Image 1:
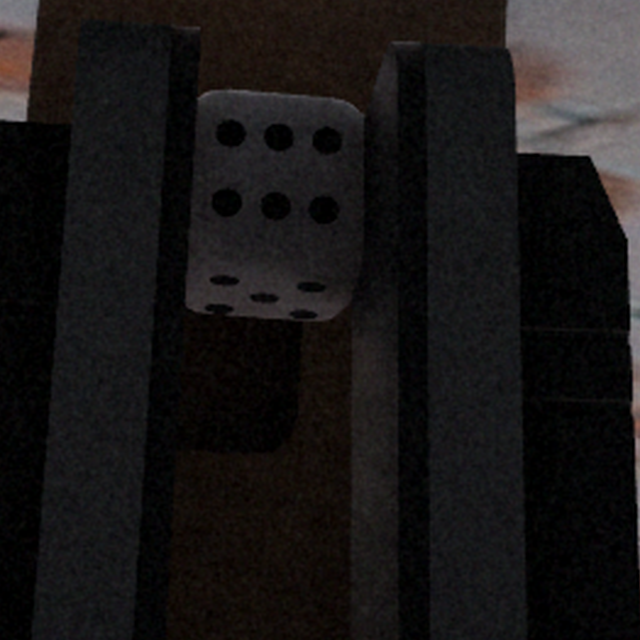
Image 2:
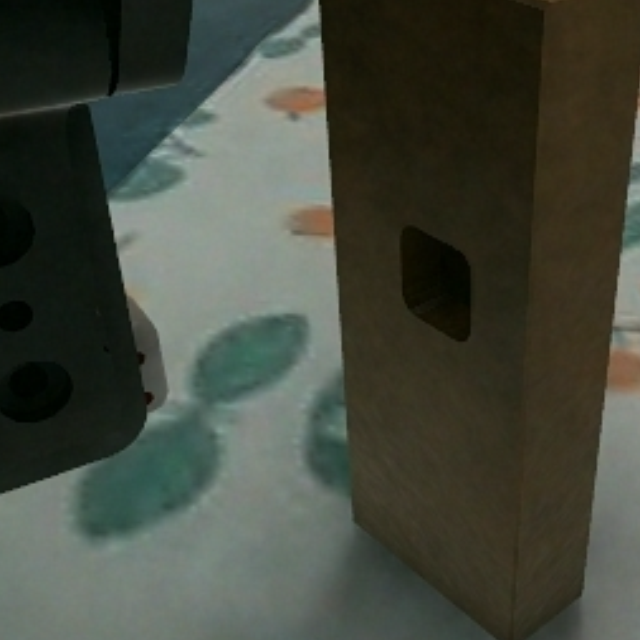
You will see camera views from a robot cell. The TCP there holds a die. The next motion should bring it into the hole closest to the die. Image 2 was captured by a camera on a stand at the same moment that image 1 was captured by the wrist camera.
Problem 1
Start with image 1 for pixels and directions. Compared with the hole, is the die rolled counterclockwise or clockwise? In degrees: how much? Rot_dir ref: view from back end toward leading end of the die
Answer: counterclockwise, 1 degree
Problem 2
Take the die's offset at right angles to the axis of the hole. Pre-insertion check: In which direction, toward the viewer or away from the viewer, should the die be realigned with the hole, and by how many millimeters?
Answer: Away from the viewer, 5.3 mm
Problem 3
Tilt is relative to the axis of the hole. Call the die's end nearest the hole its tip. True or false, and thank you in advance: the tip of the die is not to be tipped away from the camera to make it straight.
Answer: True
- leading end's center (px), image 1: (261, 241)
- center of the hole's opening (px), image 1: (212, 366)
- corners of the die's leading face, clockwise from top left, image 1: (179, 152), (352, 166), (345, 330), (168, 318)
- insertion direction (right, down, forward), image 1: [0.04, 0.34, 0.94]
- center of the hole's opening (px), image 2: (435, 284)
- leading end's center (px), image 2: (152, 344)
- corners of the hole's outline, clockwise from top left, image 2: (399, 218), (472, 257), (470, 349), (401, 308)
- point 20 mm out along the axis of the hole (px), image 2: (313, 338)
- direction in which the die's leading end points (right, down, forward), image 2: [0.80, -0.30, 0.51]
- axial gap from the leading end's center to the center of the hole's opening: 36.9 mm
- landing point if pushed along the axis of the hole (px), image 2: (398, 245)
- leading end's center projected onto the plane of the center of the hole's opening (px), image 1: (303, 403)
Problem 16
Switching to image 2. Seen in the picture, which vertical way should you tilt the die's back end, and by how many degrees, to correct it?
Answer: Down, 6°
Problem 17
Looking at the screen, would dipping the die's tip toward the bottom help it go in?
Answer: No
